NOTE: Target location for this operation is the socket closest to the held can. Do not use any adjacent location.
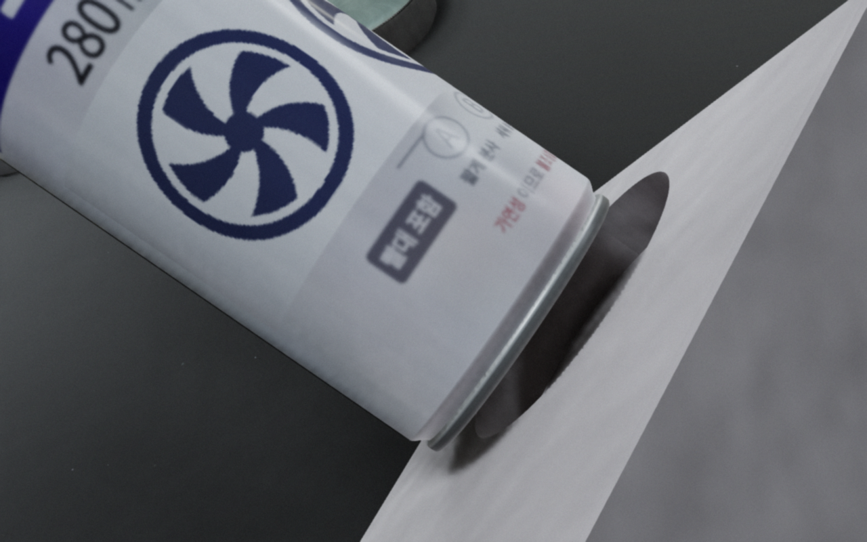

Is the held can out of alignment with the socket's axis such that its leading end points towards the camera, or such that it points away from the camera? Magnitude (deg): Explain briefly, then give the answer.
If it were straight, the held can would be seen about 79° from end-on
It's seen about 85° from end-on
Its back end leans 85 - 79 = 6° away from the camera, so its leading end points towards the camera
Answer: towards, 6 degrees

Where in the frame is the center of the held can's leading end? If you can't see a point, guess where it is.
(522, 326)

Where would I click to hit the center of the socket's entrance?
(567, 302)

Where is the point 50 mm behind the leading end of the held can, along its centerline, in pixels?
(308, 179)

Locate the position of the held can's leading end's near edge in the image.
(532, 337)

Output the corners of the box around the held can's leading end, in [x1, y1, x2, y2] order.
[437, 200, 611, 453]

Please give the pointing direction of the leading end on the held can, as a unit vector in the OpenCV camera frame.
[0.83, 0.56, -0.01]

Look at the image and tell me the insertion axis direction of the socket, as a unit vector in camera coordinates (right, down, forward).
[0.82, 0.57, 0.09]

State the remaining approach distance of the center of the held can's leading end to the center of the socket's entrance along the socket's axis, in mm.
4.5 mm

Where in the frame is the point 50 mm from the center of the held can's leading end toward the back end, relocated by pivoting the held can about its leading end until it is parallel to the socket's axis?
(307, 176)

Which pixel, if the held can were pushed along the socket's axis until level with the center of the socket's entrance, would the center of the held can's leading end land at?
(541, 339)

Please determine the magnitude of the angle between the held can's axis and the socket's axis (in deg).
6 degrees
